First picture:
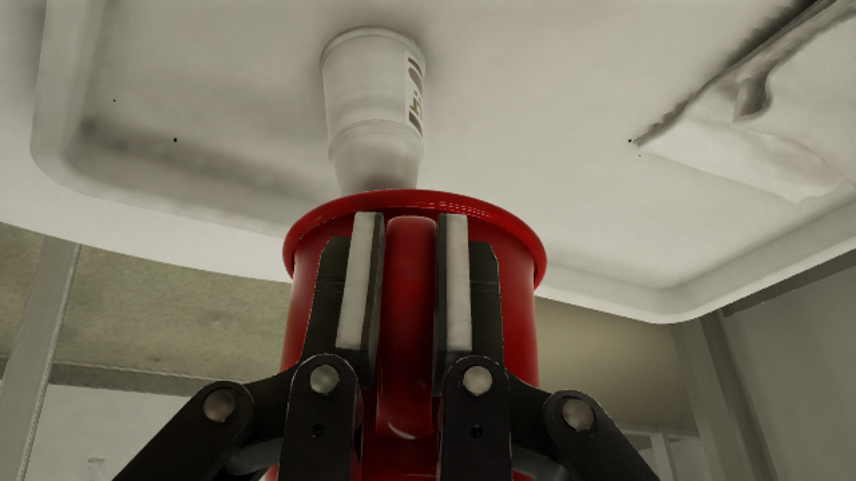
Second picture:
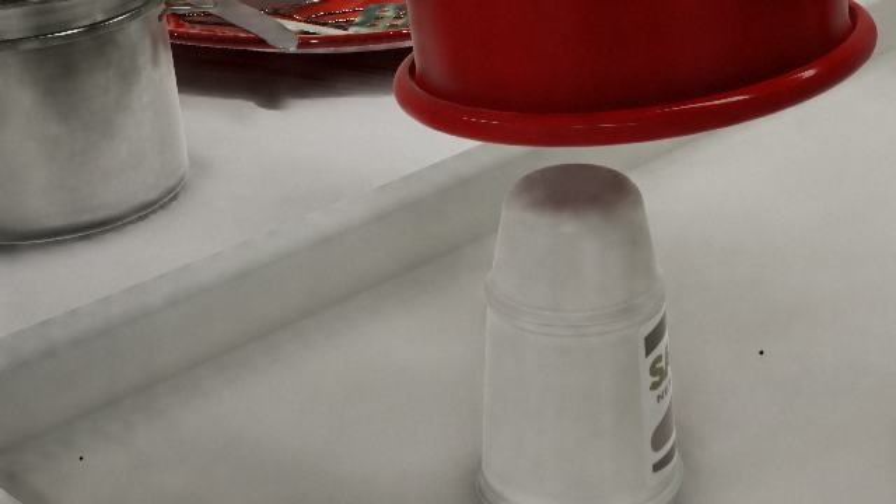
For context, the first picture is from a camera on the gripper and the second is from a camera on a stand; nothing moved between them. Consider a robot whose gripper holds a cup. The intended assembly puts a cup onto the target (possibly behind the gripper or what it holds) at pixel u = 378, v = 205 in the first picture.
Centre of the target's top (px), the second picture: (572, 181)
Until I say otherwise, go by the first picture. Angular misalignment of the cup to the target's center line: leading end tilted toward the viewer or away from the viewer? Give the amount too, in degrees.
Away, 1°
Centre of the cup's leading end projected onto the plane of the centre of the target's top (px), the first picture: (411, 203)
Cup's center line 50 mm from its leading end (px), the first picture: (408, 399)
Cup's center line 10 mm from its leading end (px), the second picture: (625, 18)
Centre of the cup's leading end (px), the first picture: (414, 260)
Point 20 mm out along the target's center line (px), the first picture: (379, 251)
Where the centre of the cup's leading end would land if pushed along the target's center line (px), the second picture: (633, 183)
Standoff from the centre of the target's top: 0.0241 m
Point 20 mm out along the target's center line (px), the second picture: (569, 87)
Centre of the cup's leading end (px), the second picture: (631, 68)
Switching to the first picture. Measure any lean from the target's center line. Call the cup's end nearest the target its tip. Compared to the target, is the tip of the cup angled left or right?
Right.
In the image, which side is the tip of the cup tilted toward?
Right
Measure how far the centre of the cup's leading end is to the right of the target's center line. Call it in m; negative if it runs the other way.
+0.0123
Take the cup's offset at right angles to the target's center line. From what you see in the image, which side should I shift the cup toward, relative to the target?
The left
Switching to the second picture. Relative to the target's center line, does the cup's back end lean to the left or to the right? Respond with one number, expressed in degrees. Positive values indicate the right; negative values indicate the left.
-5
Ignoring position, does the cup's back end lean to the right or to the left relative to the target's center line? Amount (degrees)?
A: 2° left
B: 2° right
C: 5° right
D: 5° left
D
